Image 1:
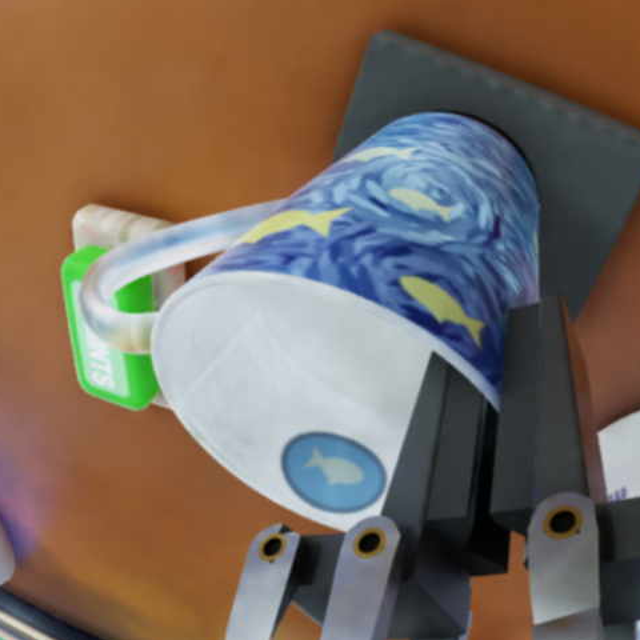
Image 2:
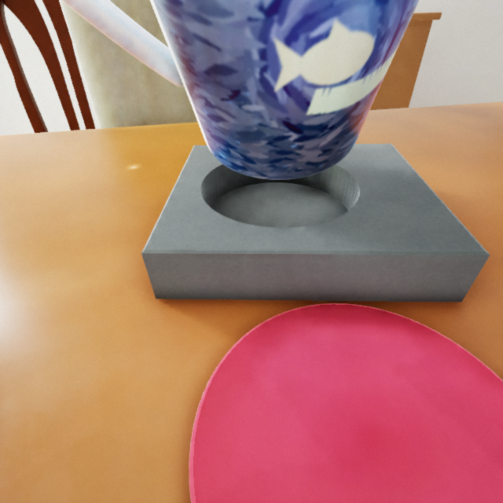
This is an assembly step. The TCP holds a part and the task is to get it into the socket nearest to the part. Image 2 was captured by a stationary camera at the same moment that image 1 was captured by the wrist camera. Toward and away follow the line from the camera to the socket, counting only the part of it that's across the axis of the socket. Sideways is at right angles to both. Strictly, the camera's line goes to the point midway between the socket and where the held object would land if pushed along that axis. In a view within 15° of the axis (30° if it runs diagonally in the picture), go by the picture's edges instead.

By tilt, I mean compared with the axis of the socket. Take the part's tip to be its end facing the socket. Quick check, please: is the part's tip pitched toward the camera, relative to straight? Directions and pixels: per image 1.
Yes
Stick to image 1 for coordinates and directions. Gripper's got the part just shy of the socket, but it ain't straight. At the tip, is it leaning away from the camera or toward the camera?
Toward
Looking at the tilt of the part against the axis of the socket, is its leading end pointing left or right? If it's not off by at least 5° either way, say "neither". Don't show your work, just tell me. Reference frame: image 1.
neither
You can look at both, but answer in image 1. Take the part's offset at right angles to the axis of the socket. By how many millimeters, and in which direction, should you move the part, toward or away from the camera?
10 mm away from the camera
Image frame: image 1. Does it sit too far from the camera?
No.
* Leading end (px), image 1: [447, 193]
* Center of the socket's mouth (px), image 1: [447, 200]
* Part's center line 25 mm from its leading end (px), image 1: [427, 233]
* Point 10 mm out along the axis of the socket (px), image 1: [442, 209]
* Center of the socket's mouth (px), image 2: [278, 183]
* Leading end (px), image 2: [279, 133]
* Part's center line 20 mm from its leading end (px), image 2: [280, 87]
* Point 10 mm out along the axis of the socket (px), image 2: [279, 162]
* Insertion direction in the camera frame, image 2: [0.02, 0.78, 0.63]
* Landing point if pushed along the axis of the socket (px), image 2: [278, 173]
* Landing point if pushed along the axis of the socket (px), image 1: [456, 177]
